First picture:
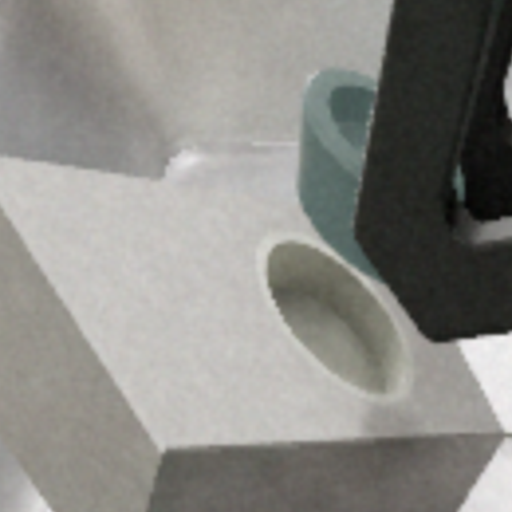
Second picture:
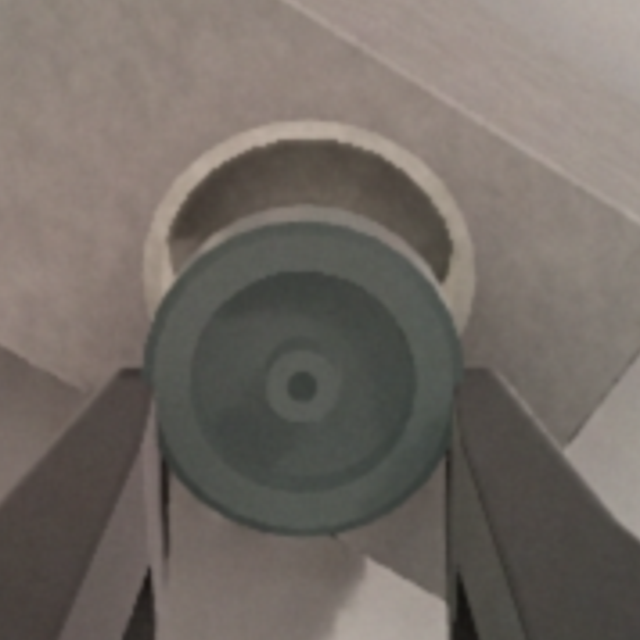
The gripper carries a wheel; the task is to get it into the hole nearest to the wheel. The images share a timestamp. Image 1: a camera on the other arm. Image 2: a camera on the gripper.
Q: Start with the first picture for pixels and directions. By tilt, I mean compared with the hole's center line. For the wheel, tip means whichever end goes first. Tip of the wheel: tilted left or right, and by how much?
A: Right by 15°
